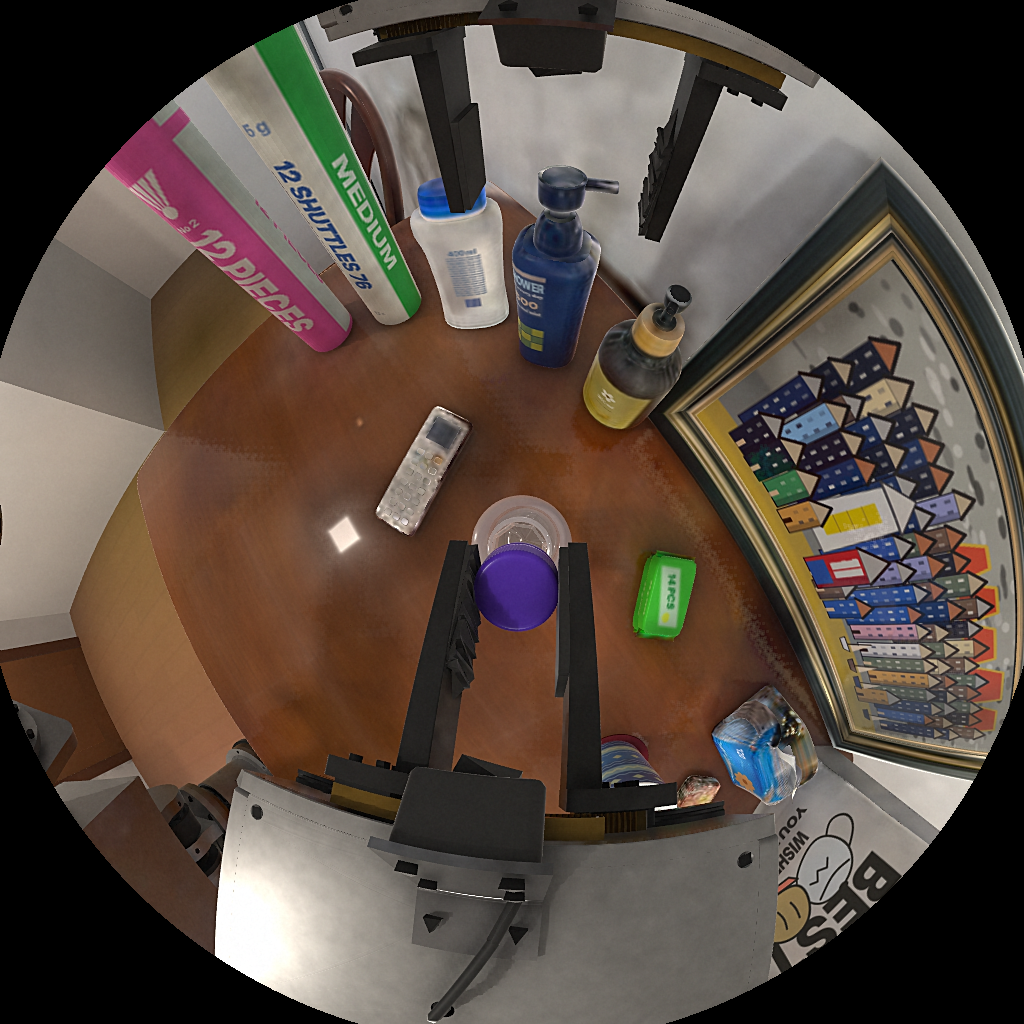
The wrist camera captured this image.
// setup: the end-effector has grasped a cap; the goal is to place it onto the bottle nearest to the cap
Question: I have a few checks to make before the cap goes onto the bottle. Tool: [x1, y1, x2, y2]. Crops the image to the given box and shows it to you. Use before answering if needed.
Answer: [410, 460, 600, 650]
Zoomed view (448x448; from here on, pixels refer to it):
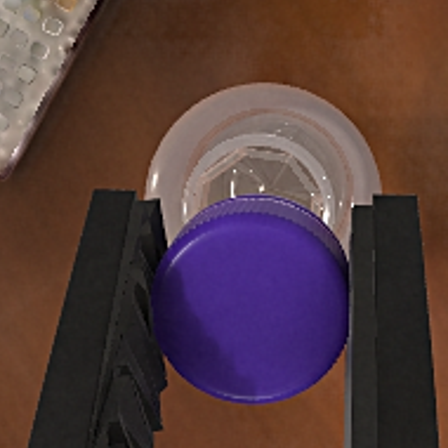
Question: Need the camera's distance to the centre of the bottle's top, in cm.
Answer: 15.8 cm
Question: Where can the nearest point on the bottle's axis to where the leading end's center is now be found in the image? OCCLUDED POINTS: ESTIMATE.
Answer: (251, 219)
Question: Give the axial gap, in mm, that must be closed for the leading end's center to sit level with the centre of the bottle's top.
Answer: Hard to tell when looking along the axis: probably 4 to 21 mm. A side view would help.
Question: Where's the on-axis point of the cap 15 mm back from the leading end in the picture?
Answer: (250, 311)
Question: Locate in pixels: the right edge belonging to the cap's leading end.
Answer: (350, 283)
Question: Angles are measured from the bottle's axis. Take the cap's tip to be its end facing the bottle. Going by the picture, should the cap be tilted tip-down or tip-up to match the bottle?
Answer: tip-down
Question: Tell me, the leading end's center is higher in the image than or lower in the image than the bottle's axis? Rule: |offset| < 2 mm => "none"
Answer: lower
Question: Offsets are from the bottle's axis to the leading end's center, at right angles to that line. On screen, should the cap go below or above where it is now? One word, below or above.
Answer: above
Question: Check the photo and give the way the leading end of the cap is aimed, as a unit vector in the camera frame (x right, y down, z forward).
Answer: [0.09, -0.10, 0.99]
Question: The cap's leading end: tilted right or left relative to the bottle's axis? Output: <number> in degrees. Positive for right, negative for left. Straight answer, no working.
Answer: +3
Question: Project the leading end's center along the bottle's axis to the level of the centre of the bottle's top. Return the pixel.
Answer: (260, 270)
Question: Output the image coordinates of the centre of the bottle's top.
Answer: (255, 214)
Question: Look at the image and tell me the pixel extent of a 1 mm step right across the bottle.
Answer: 5.5
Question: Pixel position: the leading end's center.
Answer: (257, 282)
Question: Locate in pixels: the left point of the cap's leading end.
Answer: (166, 280)
